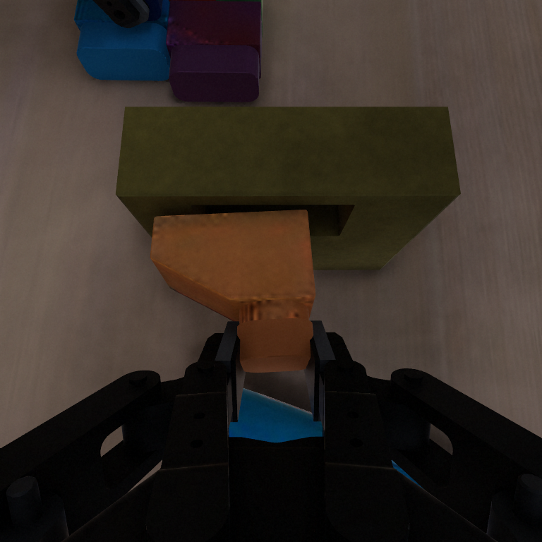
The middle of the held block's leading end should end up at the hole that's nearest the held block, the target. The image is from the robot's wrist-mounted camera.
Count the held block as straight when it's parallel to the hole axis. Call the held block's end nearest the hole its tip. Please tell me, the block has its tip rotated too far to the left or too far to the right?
Too far to the left.
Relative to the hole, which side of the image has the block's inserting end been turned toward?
Left
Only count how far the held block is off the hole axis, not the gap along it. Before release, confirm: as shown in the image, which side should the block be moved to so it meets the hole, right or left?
Right
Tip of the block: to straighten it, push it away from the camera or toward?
Toward
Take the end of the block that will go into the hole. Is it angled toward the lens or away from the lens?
Away from the lens
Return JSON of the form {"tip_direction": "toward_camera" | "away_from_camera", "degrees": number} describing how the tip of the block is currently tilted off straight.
{"tip_direction": "away_from_camera", "degrees": 10}
